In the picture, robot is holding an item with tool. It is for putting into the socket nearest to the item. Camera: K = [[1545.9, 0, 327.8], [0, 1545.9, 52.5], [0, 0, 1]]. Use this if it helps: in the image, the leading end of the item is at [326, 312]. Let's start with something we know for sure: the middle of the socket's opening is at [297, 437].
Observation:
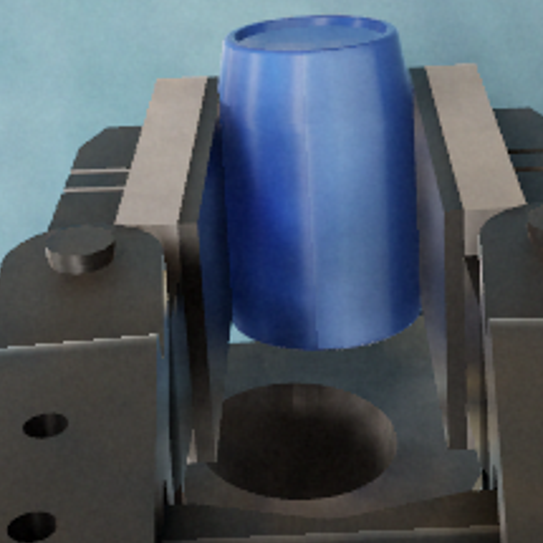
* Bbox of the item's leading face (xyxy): [230, 277, 421, 352]
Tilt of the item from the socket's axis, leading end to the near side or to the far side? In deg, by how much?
8° to the near side
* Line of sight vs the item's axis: 68°
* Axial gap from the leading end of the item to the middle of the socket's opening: 10.6 mm
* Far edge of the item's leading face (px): [327, 277]
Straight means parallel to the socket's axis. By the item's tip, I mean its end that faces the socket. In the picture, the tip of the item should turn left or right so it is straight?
left
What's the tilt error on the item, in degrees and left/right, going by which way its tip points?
5° right
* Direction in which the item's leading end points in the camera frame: [0.05, 0.97, 0.22]
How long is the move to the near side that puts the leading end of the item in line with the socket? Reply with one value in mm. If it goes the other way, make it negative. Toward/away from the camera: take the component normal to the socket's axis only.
6.3
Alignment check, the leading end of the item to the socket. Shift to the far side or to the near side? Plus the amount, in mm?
6.3 mm to the near side
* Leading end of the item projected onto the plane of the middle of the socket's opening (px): [323, 402]
